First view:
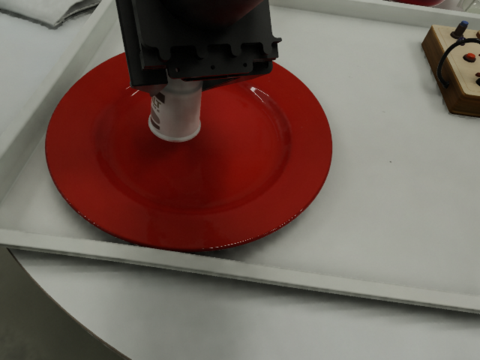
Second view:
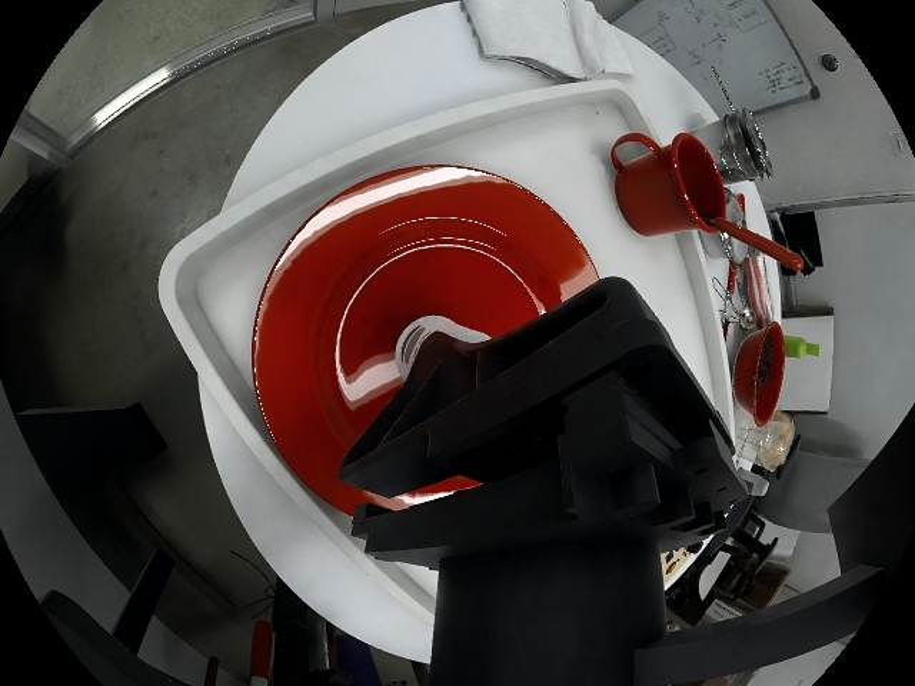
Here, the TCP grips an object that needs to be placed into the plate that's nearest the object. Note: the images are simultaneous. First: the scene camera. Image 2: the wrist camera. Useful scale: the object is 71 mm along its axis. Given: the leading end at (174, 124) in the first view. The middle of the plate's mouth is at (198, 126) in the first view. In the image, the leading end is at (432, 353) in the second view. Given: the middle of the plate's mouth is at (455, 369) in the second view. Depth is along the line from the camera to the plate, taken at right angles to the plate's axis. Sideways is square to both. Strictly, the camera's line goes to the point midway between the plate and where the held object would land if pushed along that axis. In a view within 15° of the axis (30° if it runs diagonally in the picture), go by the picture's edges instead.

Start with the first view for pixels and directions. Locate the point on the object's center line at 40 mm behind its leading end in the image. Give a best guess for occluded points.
(177, 86)
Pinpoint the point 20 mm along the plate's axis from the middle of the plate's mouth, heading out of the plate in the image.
(198, 110)
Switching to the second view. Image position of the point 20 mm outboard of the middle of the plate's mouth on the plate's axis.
(466, 375)
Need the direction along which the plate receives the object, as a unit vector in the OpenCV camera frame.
[-0.33, -0.08, 0.94]
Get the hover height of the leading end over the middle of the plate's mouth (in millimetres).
9 mm
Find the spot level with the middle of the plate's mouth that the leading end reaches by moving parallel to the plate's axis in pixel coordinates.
(428, 352)
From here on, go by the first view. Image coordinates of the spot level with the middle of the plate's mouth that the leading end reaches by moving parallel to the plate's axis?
(175, 131)
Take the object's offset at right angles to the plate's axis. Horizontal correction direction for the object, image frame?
right
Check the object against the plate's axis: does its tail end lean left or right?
right
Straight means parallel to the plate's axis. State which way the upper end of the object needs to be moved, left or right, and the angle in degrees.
Left, 7 degrees
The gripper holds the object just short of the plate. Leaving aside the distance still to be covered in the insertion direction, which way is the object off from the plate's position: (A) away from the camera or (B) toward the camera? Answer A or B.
B
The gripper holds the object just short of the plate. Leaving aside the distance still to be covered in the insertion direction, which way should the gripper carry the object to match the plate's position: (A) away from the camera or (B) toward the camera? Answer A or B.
A
